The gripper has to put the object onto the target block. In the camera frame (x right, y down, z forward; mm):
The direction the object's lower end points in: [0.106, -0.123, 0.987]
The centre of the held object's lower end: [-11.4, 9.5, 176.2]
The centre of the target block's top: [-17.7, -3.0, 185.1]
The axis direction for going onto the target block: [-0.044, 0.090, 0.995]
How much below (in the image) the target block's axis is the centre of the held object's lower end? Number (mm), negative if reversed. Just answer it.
13.2
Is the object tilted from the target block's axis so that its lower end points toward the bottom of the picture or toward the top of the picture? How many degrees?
up, 12°
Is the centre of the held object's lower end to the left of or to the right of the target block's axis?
right
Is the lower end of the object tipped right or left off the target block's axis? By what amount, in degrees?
right, 9°
